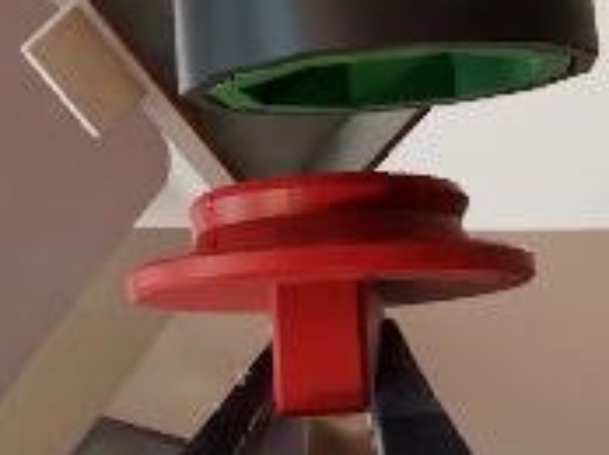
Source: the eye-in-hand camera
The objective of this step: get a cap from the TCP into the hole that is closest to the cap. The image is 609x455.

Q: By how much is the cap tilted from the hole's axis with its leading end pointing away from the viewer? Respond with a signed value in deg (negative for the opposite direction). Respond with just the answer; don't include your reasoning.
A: +6.7
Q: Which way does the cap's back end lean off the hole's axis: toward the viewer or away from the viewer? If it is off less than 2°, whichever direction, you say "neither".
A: toward
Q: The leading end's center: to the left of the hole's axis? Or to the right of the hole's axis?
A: left
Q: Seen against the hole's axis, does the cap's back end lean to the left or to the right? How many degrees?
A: left, 1.2°
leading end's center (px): (327, 199)
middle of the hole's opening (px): (391, 84)
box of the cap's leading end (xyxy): [186, 170, 467, 222]
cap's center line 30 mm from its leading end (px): (339, 406)
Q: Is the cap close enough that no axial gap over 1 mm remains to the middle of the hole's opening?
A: no
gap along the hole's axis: 16.0 mm
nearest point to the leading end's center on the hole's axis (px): (400, 193)
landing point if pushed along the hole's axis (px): (319, 90)
